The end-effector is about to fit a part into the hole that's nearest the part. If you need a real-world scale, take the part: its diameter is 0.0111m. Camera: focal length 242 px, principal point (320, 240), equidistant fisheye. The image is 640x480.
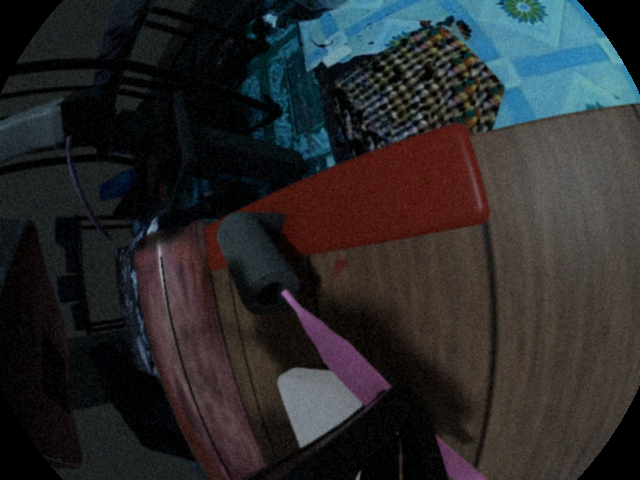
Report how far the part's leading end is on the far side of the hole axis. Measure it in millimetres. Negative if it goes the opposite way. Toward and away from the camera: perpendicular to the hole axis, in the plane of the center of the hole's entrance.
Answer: -3
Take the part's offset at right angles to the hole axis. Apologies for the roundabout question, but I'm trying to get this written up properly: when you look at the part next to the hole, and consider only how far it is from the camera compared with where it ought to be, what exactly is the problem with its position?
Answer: It's too close to the camera
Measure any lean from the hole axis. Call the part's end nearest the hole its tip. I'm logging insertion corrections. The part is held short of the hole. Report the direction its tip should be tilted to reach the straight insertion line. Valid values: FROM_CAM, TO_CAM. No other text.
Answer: FROM_CAM
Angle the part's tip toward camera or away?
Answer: away
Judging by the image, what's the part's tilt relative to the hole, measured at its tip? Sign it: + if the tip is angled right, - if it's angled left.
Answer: -7°
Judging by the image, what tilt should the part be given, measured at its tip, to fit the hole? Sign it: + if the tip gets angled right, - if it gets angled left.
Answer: 7°
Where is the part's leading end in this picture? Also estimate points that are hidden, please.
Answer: (284, 291)
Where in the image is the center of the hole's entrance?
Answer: (272, 294)
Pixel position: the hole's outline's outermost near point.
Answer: (266, 285)
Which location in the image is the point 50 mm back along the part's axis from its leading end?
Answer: (375, 393)
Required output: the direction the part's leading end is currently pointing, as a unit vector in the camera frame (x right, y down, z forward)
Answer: [-0.64, -0.63, 0.44]
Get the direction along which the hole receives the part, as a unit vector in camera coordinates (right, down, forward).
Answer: [-0.52, -0.55, 0.66]
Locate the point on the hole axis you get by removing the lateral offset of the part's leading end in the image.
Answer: (276, 301)
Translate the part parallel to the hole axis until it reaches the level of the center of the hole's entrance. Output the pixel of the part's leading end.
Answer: (279, 284)
